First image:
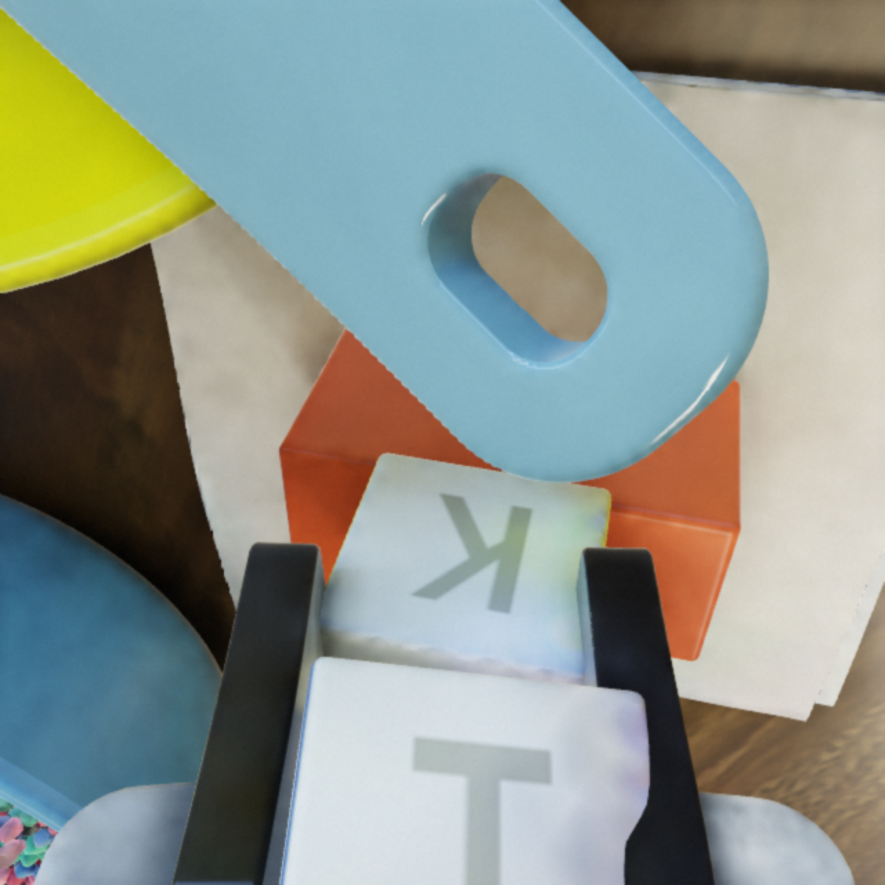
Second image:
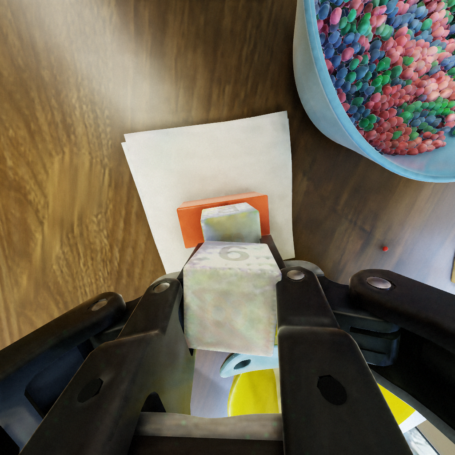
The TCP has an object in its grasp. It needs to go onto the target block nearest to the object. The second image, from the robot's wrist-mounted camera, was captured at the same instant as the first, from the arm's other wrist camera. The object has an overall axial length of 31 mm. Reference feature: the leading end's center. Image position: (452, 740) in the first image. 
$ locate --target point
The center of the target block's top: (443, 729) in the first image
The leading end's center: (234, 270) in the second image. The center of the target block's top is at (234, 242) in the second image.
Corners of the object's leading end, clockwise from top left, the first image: (313, 648), (647, 688), (557, 810), (292, 783)
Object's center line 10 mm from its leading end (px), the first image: (449, 845)
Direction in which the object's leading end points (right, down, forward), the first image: [0.03, -0.75, 0.67]
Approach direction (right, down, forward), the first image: [0.23, -0.65, 0.73]
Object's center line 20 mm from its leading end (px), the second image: (231, 294)
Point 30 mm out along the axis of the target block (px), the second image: (247, 275)
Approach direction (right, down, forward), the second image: [-0.12, -0.28, 0.95]
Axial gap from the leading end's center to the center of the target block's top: 7.6 mm
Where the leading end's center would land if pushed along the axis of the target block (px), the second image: (232, 263)
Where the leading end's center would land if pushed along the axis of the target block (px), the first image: (468, 676)
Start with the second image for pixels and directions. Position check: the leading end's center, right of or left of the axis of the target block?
Left
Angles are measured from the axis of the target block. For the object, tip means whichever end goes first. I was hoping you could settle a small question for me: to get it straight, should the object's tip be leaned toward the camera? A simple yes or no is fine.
Yes
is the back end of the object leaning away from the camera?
no
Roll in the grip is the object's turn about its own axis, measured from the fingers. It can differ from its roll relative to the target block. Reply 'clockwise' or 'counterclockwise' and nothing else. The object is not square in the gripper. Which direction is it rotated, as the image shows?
clockwise
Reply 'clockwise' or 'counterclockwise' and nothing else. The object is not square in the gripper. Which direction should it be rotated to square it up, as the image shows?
counterclockwise
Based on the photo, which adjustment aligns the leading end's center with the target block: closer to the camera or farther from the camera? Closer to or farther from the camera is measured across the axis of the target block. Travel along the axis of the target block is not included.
Closer
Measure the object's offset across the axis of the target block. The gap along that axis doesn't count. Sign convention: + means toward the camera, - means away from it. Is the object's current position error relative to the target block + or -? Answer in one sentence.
The error is -.
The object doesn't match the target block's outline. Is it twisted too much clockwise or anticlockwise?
clockwise
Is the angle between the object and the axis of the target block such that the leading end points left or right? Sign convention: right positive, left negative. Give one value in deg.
10
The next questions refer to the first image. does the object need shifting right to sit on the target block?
no
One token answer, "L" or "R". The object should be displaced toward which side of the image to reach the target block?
L
